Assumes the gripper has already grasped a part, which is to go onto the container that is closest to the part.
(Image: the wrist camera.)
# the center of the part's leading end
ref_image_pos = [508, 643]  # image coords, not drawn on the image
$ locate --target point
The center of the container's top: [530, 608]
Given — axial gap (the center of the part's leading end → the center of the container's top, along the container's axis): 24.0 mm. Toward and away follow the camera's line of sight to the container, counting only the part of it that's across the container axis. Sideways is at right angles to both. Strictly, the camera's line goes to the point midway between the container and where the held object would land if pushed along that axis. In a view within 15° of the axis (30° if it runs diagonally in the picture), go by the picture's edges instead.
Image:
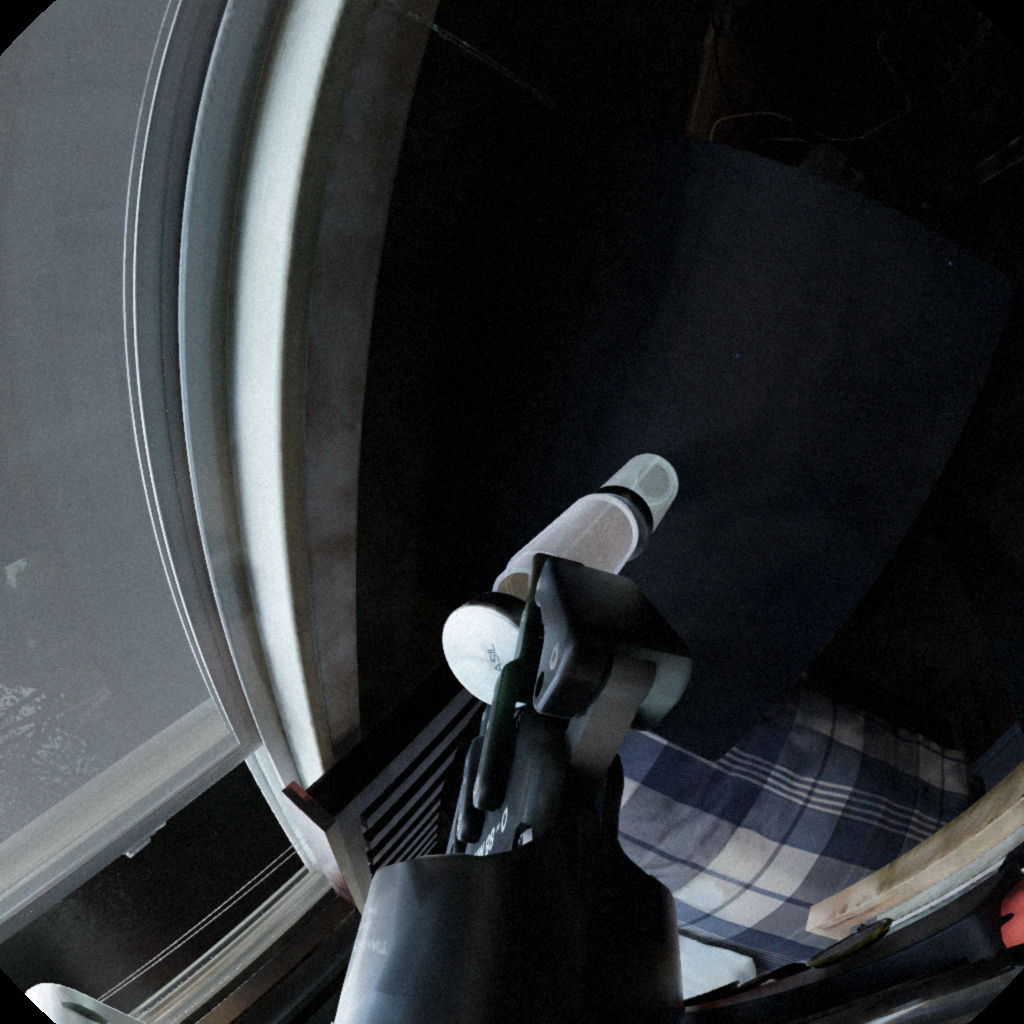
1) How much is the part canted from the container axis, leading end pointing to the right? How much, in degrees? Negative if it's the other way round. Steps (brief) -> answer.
Leading end at [508, 643]
10 mm back along its center line: [494, 656]
If it were straight, that would be at [494, 658]
The difference has a component of 2.0 px to the left
At about 2.72 px/mm, that's 2.0 / 2.72 = 0.7 mm
Its tail end leans asin(0.7 / 10) = 4° that way, so its leading end points to the right
Answer: 4
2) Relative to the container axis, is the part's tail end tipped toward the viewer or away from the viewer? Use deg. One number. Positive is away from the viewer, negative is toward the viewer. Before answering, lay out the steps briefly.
If it were straight, the part would be seen about 50° from end-on
It's seen about 45° from end-on
Its tail end leans 50 - 45 = 5° toward the viewer, so its leading end points away from the viewer
Answer: -5
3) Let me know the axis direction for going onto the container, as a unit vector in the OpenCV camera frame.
[0.51, -0.37, 0.78]
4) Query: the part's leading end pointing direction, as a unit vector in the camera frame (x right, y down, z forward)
[0.52, -0.26, 0.82]
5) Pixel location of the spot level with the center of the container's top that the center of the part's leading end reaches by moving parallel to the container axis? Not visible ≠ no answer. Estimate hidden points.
[538, 610]
